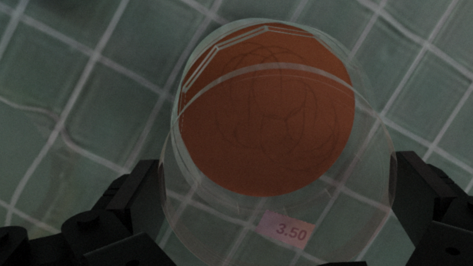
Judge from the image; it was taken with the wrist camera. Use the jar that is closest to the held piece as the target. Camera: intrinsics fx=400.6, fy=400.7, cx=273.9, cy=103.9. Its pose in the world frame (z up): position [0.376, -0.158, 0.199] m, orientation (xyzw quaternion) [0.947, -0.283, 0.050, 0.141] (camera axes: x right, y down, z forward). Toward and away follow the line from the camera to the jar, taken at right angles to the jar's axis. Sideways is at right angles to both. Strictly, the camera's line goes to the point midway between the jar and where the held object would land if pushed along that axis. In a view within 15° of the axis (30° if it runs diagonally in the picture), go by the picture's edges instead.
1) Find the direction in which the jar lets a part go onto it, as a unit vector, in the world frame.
[0.00, 0.00, -1.00]

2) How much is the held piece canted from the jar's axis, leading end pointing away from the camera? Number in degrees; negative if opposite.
0

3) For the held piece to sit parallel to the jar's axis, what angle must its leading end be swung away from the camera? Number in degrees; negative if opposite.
0

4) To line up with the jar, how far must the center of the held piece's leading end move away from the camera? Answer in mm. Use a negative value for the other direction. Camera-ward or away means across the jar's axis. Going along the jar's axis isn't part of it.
-12.7

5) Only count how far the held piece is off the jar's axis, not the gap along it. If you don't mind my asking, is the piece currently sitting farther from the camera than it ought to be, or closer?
farther

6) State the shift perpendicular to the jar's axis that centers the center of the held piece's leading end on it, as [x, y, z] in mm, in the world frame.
[9.0, 11.8, 0.0]

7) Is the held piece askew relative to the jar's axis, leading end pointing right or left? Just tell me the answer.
Right

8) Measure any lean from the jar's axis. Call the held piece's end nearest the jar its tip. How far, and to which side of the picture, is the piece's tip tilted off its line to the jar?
9° to the right

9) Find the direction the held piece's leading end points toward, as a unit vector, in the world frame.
[0.15, -0.01, -0.99]

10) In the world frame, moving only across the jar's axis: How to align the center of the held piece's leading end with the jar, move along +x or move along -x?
+x
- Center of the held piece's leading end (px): (277, 172)
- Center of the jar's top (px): (277, 128)
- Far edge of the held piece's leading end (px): (322, 256)
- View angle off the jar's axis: 20 deg
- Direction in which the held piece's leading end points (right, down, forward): [-0.04, -0.31, 0.95]
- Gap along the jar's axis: 7.1 mm
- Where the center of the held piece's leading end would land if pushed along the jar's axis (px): (274, 165)
